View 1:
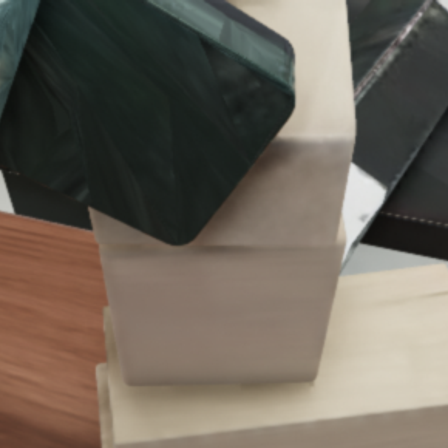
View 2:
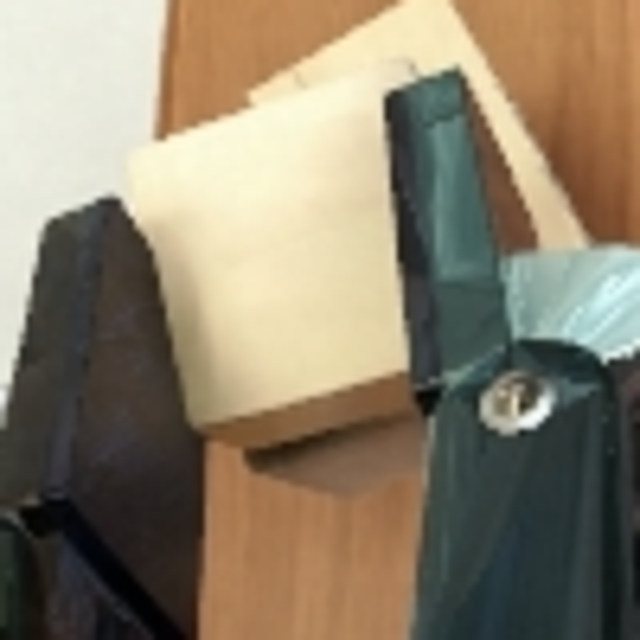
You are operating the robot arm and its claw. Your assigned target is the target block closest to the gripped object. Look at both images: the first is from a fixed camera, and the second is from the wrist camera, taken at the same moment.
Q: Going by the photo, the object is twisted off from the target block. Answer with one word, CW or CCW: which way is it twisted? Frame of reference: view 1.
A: CW
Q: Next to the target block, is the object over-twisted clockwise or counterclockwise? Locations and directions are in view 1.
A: clockwise
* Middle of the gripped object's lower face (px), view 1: (219, 168)
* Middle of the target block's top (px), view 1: (218, 167)
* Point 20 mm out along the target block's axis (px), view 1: (220, 4)
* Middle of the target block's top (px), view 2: (338, 283)
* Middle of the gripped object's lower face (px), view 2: (341, 279)
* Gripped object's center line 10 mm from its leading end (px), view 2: (308, 254)
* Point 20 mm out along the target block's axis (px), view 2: (265, 229)
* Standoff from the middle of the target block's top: 0 mm
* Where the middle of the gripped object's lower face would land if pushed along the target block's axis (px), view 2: (342, 280)
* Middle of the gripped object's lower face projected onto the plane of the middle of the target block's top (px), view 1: (219, 170)
